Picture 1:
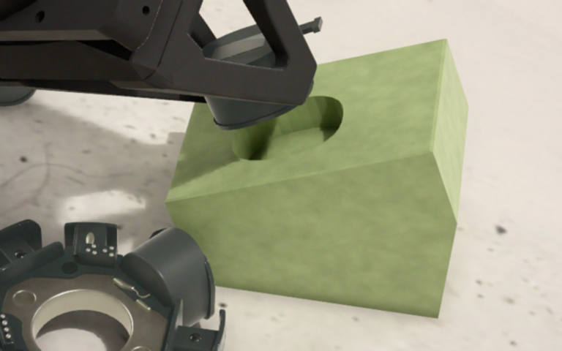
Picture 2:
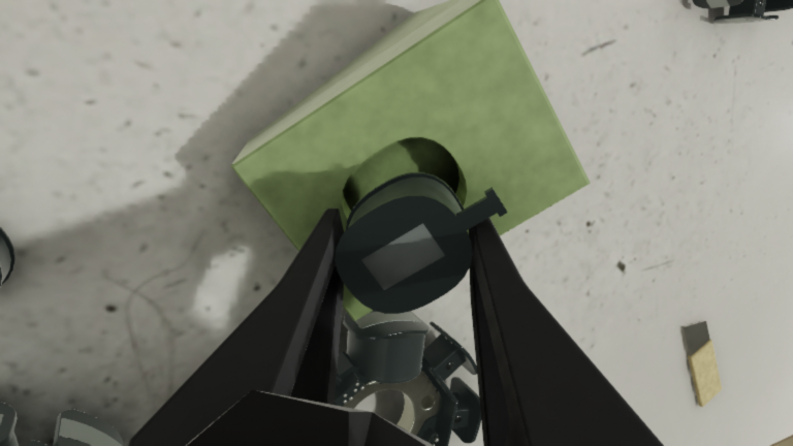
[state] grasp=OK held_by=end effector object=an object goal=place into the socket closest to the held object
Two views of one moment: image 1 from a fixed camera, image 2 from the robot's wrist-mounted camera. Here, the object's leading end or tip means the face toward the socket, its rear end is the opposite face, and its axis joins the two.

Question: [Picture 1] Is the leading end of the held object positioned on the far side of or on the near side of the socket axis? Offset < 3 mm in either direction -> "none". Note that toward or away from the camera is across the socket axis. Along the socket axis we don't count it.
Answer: none
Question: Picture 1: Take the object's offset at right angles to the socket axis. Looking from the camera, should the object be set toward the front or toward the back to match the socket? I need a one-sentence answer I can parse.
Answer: It should be set toward the back.
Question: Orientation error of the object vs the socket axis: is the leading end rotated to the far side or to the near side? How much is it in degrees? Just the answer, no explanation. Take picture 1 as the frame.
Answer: Near side, 7 degrees
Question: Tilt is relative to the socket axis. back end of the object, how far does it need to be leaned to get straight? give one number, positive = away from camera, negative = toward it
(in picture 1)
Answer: -7°
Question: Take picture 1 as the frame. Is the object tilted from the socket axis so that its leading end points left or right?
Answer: Right
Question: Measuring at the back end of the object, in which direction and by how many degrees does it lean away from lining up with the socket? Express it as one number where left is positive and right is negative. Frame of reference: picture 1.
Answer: +4°
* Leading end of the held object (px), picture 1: [264, 102]
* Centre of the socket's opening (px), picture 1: [287, 127]
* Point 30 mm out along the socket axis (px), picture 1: [257, 49]
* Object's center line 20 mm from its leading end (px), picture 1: [239, 48]
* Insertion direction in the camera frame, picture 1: [0.31, 0.79, 0.53]
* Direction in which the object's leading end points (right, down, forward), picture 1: [0.39, 0.82, 0.43]
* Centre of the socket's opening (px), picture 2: [404, 196]
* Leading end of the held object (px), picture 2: [406, 226]
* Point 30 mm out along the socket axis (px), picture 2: [415, 237]
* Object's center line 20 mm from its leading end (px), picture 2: [403, 257]
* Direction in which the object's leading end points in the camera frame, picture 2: [0.06, -0.36, 0.93]
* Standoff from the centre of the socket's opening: 12.9 mm
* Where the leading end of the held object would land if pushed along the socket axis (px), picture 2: [402, 210]
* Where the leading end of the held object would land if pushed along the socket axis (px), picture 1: [277, 135]
